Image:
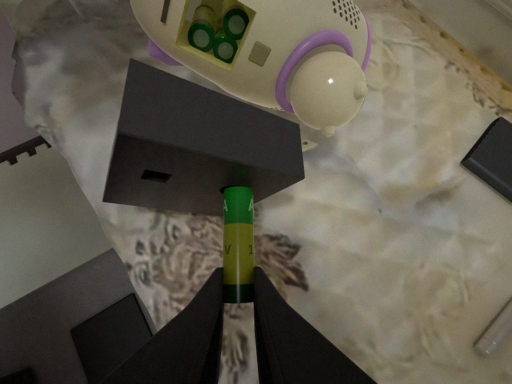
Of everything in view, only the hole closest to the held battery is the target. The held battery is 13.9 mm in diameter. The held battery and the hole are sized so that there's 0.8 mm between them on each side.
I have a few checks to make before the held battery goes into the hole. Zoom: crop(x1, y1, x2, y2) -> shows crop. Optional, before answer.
crop(140, 120, 320, 300)
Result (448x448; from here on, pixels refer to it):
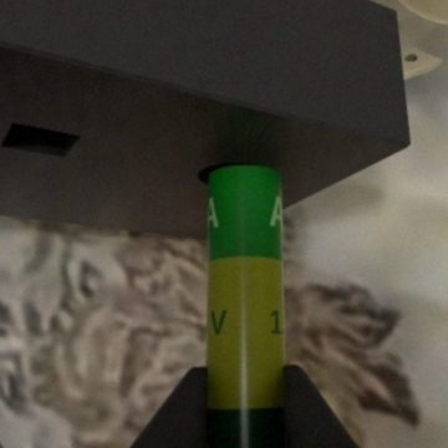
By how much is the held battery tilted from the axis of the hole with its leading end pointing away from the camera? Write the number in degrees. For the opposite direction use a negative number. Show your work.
If it were straight, the held battery would be seen about 69° from end-on
It's seen about 71° from end-on
Its back end leans 71 - 69 = 2° farther from the camera, so its leading end points closer to the camera
=> -2
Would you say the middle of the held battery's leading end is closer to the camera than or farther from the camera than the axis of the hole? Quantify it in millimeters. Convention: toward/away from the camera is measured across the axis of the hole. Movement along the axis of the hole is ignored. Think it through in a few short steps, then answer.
Leading end at [245, 170], hole at [235, 176]
Gap along the axis ≈ 1.7 mm
Pushed straight in, it lands at [245, 162]
Its miss has a component of 14.5 px closer to the camera
Scale that way ≈ 1.78 px/mm
Offset = 14.5 / 1.78 = 8.1 mm
=> 8.1 mm closer
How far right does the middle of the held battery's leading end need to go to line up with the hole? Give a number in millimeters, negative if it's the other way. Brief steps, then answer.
Leading end at [245, 170], hole at [235, 176]
Gap along the axis ≈ 1.7 mm
Pushed straight in, it lands at [245, 162]
Its miss has a component of 9.4 px right
Scale that way ≈ 5.0 px/mm
Offset = 9.4 / 5.0 = 1.9 mm
=> -1.9
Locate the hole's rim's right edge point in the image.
[273, 176]
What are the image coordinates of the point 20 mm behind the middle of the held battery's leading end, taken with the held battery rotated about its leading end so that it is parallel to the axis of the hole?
[246, 272]
